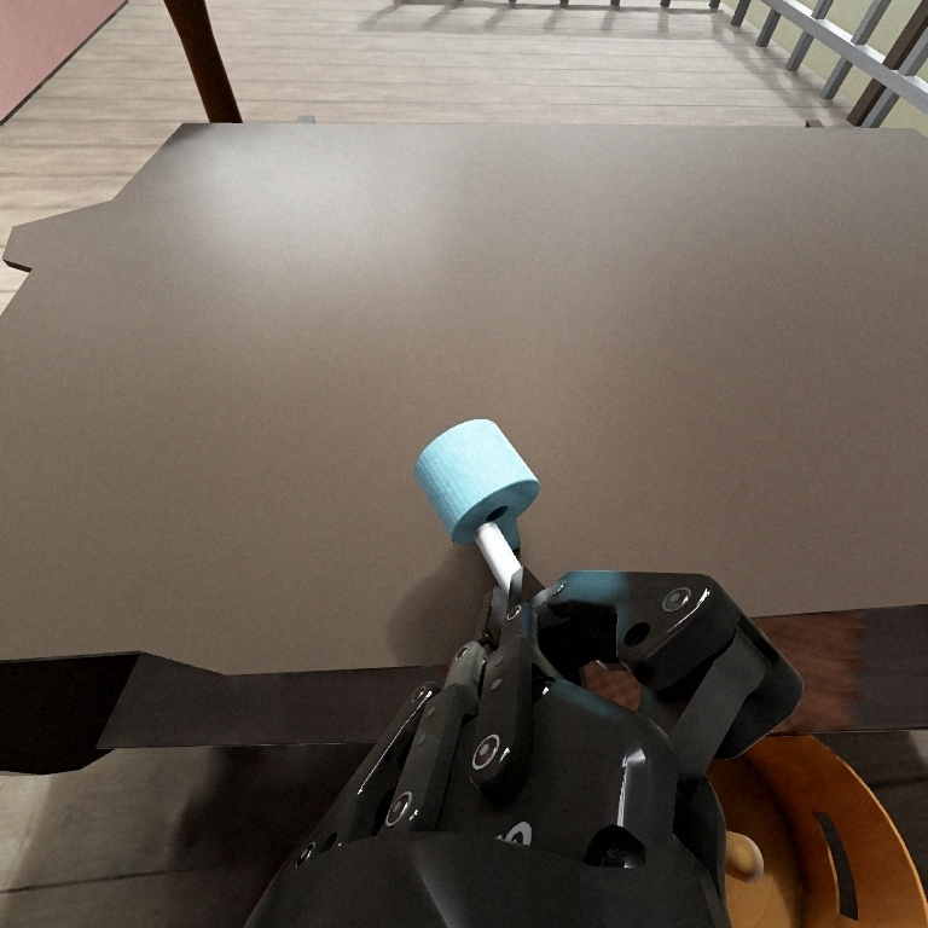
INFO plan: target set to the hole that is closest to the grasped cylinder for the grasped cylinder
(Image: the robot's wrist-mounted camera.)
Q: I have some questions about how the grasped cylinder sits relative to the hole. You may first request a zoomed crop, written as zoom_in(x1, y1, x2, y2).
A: zoom_in(420, 460, 550, 590)
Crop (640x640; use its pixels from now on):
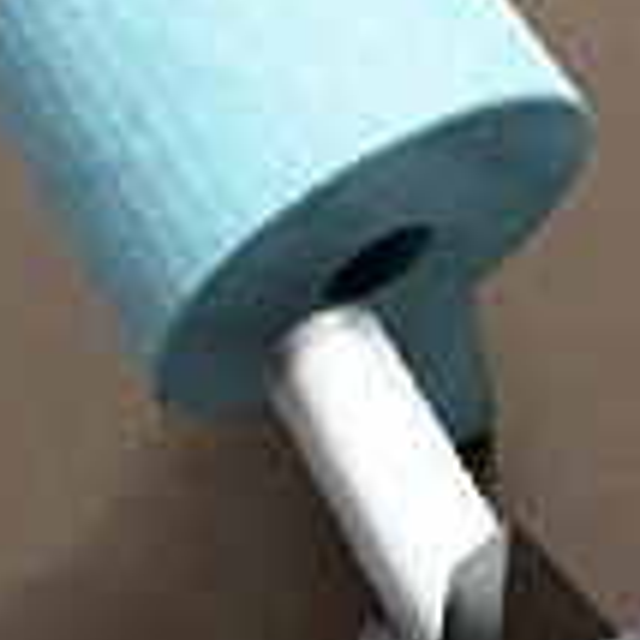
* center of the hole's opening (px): (379, 263)
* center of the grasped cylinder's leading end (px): (318, 347)
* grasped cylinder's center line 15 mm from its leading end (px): (390, 474)
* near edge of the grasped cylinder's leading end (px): (300, 320)
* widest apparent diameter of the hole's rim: 130 px
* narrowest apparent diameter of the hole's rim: 43 px
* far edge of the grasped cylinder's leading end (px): (336, 373)
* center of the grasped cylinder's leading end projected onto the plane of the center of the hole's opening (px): (284, 293)
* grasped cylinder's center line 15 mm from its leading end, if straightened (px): (403, 479)
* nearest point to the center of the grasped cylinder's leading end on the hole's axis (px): (413, 315)
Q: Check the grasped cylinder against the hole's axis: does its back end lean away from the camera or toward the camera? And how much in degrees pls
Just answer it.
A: toward, 11°
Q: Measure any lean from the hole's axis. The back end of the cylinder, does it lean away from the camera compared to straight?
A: No
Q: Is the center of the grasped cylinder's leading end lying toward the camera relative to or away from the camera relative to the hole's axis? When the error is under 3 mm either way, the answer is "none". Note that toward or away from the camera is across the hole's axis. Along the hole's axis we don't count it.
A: toward
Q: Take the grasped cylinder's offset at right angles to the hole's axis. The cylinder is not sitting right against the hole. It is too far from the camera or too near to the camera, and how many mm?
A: Too near to the camera, by 8.0 mm.
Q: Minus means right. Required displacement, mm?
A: -9.3 mm
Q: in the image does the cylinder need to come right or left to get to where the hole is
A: right
